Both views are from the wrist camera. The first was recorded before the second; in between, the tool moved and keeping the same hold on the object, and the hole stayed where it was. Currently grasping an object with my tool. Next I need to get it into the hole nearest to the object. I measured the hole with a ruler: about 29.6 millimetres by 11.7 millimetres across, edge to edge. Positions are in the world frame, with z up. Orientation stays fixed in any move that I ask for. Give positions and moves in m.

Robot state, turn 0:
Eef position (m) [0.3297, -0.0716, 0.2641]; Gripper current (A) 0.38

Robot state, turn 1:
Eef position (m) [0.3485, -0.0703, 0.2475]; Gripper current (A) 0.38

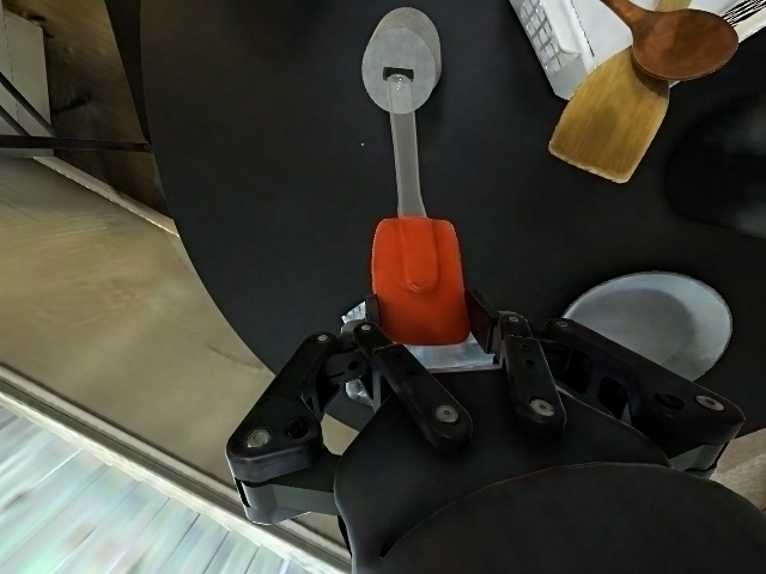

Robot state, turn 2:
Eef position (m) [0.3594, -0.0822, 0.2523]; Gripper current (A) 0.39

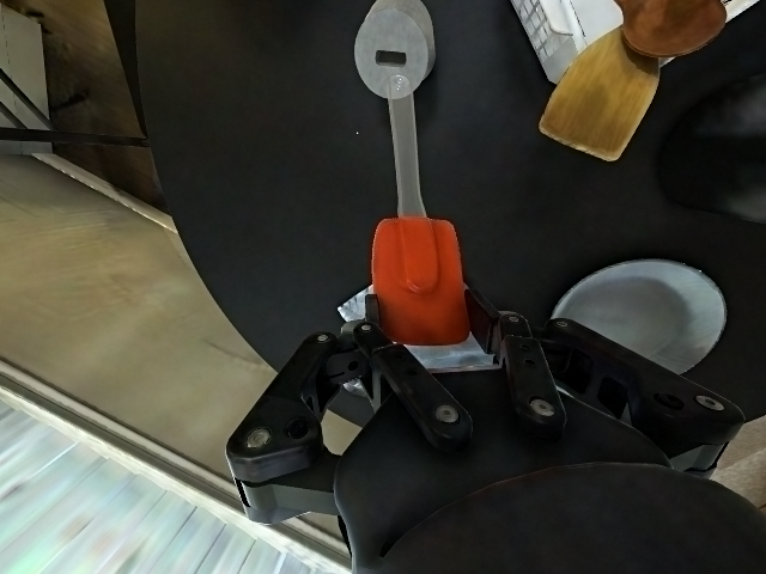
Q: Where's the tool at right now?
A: [0.3594, -0.0822, 0.2523]
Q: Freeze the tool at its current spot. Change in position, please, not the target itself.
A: [0.0000, 0.0000, 0.0000]
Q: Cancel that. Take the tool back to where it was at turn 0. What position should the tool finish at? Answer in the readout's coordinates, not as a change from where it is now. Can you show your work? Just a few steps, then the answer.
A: Now at [0.3594, -0.0822, 0.2523]
Move by [-0.0297, 0.0106, 0.0118]
x: 0.3594 - 0.0297 = 0.3297
y: -0.0822 + 0.0106 = -0.0716
z: 0.2523 + 0.0118 = 0.2641
Final answer: [0.3297, -0.0716, 0.2641]
